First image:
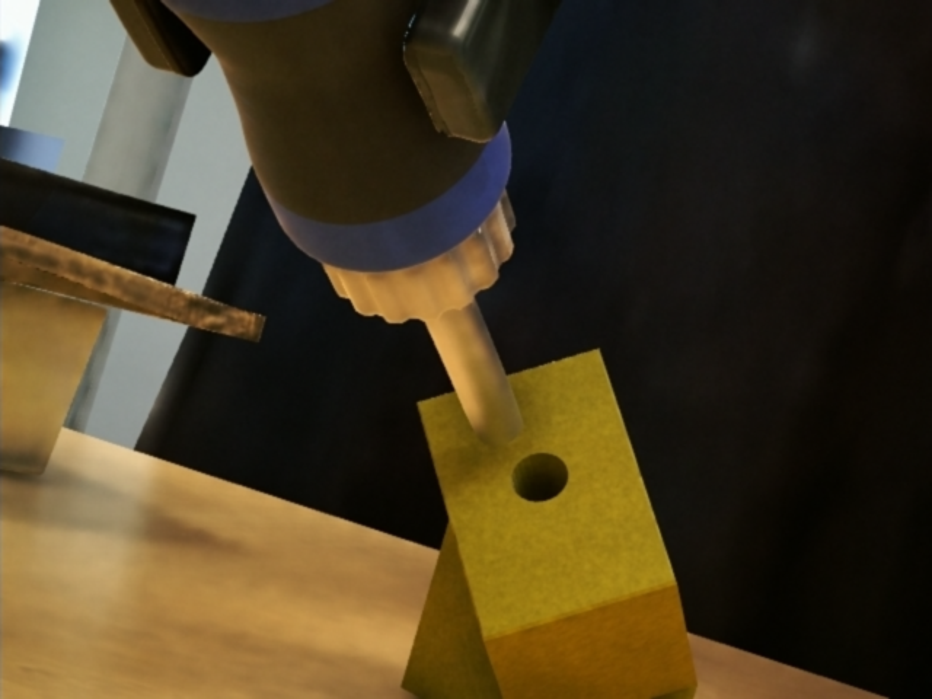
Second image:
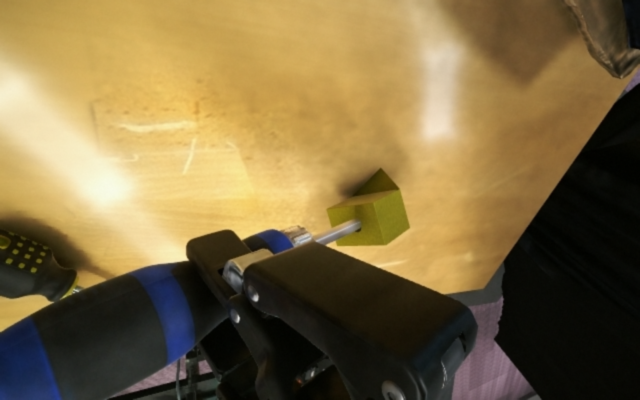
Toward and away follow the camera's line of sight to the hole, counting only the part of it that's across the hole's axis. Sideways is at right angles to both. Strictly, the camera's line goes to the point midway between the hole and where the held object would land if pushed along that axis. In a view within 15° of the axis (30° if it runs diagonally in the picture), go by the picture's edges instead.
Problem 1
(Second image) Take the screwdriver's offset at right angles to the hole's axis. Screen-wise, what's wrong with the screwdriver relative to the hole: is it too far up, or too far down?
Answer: It's too far up on the screen.

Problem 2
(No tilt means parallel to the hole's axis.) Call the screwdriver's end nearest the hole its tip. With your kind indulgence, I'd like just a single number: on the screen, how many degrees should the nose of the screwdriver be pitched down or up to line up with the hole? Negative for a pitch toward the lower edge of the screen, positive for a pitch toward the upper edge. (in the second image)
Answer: +3°

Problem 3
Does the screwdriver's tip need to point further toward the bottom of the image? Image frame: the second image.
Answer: No

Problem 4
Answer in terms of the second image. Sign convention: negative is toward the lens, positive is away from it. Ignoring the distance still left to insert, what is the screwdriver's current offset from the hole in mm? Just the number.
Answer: -8.1

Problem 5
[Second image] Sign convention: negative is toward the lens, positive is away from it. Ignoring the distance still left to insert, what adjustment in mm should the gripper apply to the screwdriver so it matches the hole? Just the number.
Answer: 8.1

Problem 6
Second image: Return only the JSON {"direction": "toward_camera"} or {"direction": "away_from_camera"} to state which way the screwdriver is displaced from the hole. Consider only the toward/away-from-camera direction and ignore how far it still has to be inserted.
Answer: {"direction": "toward_camera"}
